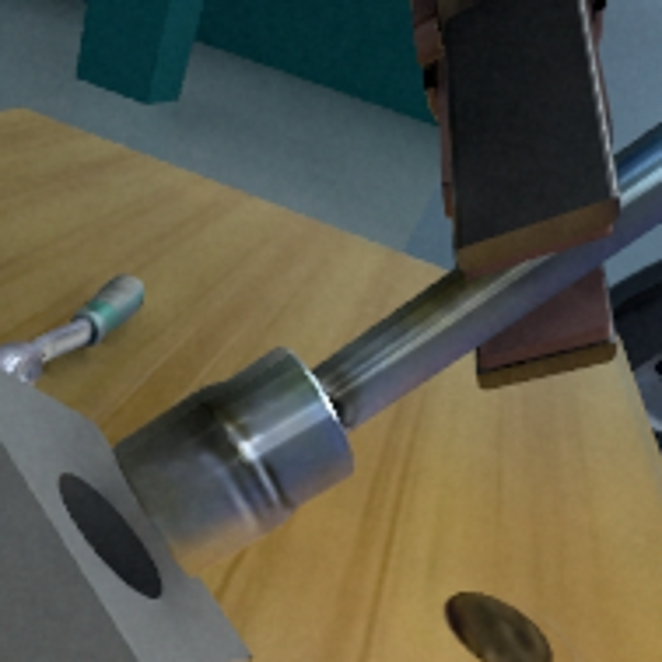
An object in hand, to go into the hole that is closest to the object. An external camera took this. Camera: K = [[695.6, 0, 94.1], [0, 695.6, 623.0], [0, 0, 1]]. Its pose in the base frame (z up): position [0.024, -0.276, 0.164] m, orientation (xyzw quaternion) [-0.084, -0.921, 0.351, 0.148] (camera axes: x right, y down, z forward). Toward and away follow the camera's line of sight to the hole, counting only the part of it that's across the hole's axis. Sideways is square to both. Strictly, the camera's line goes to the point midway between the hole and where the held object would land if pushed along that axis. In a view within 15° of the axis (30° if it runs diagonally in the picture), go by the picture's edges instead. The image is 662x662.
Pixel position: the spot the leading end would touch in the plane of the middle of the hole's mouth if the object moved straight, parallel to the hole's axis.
(119, 540)
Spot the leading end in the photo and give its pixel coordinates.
(153, 512)
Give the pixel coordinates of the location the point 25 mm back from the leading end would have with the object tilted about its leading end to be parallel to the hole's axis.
(256, 428)
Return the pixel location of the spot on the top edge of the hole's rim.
(62, 473)
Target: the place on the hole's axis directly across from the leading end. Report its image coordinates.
(146, 507)
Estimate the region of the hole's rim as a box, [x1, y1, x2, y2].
[58, 473, 162, 599]
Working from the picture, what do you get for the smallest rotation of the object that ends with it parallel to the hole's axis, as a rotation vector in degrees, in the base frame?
[0, 10, 0]
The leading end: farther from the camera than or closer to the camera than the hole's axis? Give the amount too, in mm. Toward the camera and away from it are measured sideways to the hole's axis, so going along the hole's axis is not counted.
Hard to tell from this view: somewhere between 3.0 mm closer and 8.0 mm farther. I'd look again from closer, or from another side.
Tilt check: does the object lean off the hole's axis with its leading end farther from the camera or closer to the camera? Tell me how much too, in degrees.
6.5 degrees closer
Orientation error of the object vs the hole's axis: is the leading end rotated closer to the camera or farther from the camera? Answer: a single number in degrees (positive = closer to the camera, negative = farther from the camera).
6.5
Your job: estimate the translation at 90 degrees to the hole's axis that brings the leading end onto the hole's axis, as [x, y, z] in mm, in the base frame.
[2.1, 0.3, 1.6]
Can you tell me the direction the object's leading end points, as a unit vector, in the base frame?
[0.73, 0.00, -0.69]
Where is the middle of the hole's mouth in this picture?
(112, 535)
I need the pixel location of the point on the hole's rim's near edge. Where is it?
(93, 550)
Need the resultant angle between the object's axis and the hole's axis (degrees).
9.7
